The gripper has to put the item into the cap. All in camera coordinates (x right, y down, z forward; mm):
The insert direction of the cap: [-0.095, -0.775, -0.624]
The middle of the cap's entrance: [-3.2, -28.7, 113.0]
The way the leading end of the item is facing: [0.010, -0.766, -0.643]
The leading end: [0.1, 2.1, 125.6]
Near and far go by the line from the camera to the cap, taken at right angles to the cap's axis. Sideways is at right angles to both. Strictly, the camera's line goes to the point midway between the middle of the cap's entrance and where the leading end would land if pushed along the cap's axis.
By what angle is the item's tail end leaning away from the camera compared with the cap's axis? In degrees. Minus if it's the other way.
1.6
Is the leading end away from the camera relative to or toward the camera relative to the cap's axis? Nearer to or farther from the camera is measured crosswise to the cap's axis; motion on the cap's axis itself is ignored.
Toward
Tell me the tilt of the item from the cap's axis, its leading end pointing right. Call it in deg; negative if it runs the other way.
5.9
